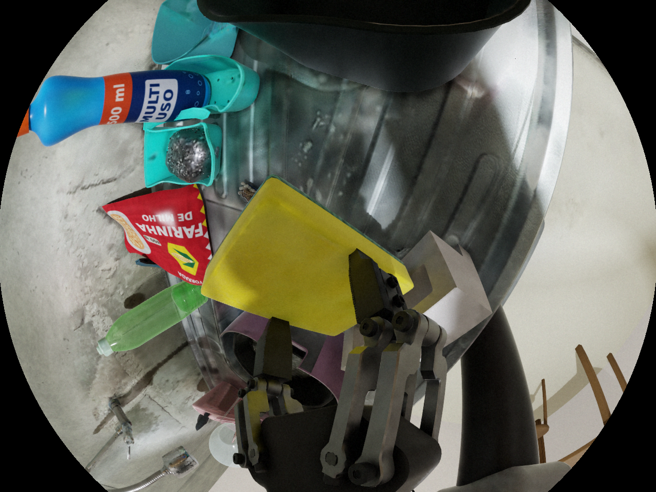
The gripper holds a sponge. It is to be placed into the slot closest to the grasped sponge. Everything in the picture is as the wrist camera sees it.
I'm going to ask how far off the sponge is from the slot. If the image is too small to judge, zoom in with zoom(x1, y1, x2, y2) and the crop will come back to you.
zoom(180, 150, 480, 450)
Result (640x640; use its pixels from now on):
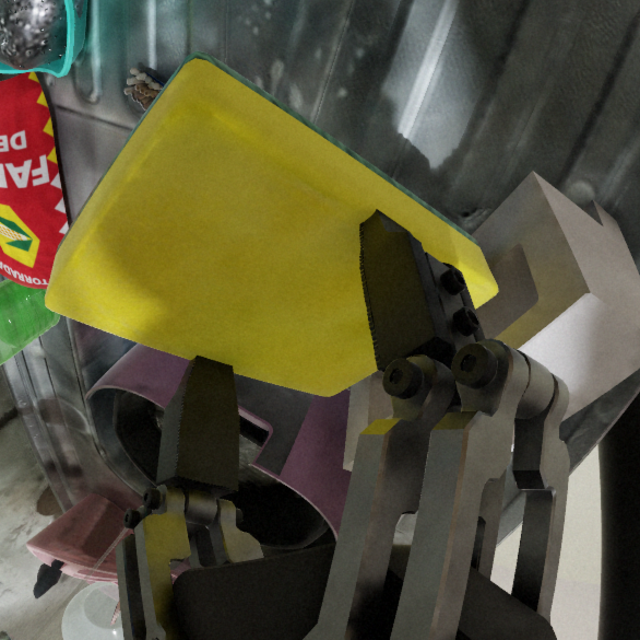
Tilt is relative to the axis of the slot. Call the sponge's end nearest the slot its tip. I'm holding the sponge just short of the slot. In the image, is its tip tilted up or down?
Up
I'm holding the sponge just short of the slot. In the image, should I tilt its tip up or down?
Down
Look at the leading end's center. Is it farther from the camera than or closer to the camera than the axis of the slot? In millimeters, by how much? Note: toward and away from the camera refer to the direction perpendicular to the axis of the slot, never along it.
13.6 mm farther
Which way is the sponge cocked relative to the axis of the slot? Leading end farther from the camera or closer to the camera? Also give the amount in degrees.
21° farther
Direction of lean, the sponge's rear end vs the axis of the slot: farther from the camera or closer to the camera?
closer
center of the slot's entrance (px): x=440, y=346
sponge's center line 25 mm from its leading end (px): x=355, y=308
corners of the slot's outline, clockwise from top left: x=370, y=374, x=520, y=240, x=540, y=300, x=367, y=431
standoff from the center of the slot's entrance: 10.9 mm
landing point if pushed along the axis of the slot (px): x=423, y=337
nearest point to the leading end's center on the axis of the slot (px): x=416, y=334
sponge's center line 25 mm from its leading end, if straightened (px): x=345, y=298
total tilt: 22°
